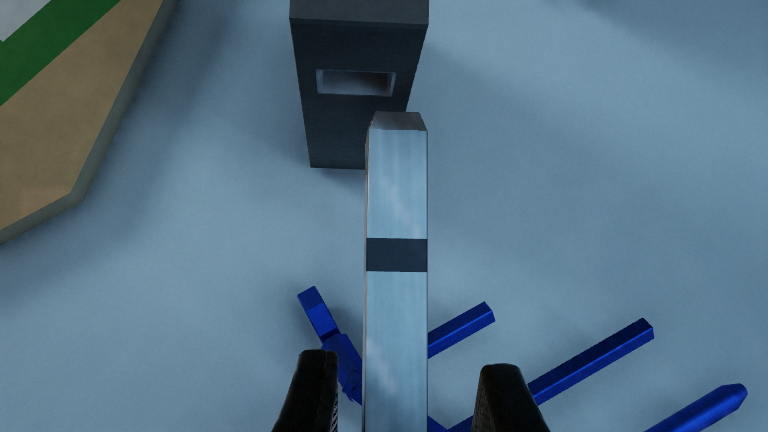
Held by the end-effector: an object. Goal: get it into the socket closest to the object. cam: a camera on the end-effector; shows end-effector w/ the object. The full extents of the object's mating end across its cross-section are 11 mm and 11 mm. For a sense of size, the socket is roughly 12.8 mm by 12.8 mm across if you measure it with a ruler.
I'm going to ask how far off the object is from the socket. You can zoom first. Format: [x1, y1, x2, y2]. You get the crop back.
[180, 10, 560, 390]
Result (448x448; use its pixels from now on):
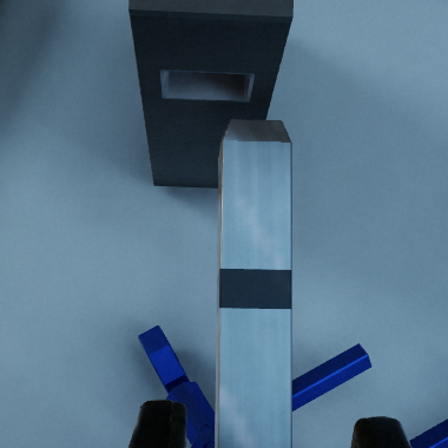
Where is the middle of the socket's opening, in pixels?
(206, 86)
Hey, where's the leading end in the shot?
(254, 126)
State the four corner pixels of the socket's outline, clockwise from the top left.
(164, 70), (250, 74), (246, 101), (165, 97)
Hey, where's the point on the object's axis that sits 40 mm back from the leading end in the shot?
(252, 377)
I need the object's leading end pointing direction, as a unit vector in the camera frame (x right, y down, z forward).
[0.01, -0.98, 0.18]
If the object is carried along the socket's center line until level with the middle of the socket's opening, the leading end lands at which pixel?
(254, 104)
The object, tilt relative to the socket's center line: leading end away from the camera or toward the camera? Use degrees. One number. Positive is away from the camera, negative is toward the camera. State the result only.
1
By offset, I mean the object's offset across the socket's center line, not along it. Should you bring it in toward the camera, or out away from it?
In toward the camera
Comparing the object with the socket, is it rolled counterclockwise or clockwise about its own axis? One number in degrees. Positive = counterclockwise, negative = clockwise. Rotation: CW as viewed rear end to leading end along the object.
-1
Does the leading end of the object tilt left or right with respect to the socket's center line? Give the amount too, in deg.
Left, 1°
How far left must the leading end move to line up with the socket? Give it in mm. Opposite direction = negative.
8
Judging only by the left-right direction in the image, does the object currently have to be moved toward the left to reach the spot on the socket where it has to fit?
Yes
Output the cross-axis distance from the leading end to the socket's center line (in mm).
11 mm
